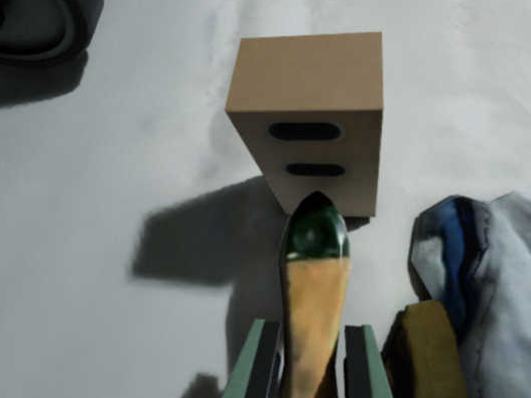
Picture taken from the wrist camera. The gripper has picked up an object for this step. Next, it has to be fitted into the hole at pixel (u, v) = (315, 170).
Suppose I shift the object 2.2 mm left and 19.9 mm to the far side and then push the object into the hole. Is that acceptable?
No. That move goes the wrong way. Move the object 2.2 mm left and 19.9 mm to the near side. Then push it straight in.
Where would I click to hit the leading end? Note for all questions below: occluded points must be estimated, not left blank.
(317,192)
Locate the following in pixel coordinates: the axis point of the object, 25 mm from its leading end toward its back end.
(315,237)
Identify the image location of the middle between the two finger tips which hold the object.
(312,344)
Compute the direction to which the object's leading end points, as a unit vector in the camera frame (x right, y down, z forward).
[0.06, -0.88, 0.46]
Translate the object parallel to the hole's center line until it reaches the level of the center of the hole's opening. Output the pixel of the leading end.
(317,185)
